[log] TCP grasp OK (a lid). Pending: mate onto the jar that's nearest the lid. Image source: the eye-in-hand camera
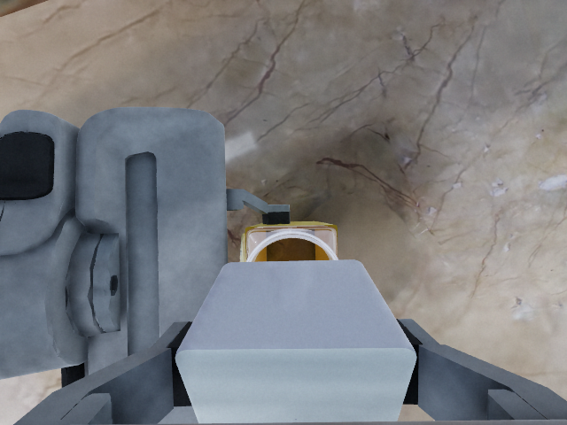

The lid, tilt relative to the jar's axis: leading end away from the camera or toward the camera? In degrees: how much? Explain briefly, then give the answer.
Leading end at [293, 312]
30 mm back along its center line: [295, 398]
If it were straight, that would be at [295, 358]
The difference has a component of 47.8 px away from the camera
At about 3.65 px/mm, that's 47.8 / 3.65 = 13.1 mm
Its rear end leans asin(13.1 / 30) = 26° that way, so its leading end points toward the camera
So: Toward, 26°
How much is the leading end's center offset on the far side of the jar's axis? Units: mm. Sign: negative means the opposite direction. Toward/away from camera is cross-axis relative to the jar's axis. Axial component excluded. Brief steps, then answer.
Leading end at [293, 312], jar at [293, 285]
Gap along the axis ≈ 15.1 mm
Pushed straight on, it lands at [292, 299]
Its miss has a component of 13.4 px away from the camera
Scale that way ≈ 2.15 px/mm
Offset = 13.4 / 2.15 = 6.2 mm
So: 6.2
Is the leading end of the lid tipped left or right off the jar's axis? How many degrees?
Right, 1°
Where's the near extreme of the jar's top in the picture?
[290, 234]
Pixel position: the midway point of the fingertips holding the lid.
[292, 337]
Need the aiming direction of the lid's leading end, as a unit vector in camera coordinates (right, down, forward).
[0.02, -0.42, 0.91]
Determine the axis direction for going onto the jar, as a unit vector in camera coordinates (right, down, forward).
[0.02, 0.02, 1.00]
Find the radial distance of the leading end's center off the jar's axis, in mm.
6.3 mm
